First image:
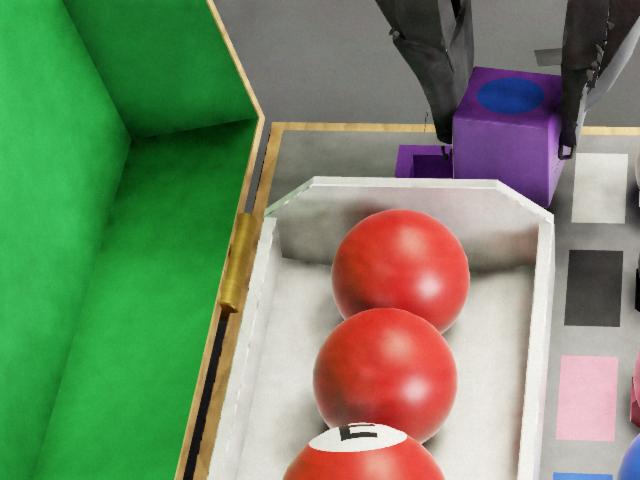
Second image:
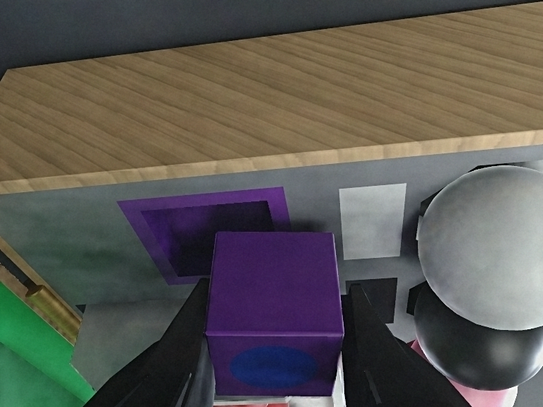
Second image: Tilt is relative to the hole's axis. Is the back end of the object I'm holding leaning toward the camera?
Yes.
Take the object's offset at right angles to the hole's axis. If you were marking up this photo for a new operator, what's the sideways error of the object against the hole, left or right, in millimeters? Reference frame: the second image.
Right, 12 mm
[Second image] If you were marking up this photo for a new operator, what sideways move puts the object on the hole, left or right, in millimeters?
Left, 12 mm
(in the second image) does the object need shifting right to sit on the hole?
no
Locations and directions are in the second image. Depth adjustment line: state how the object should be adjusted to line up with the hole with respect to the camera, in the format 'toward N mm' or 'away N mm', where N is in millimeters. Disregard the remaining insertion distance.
away 1 mm
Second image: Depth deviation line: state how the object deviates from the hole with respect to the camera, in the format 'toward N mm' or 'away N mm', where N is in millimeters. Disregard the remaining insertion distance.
toward 1 mm
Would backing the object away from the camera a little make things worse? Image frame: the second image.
No
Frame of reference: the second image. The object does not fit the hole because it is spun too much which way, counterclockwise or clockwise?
clockwise
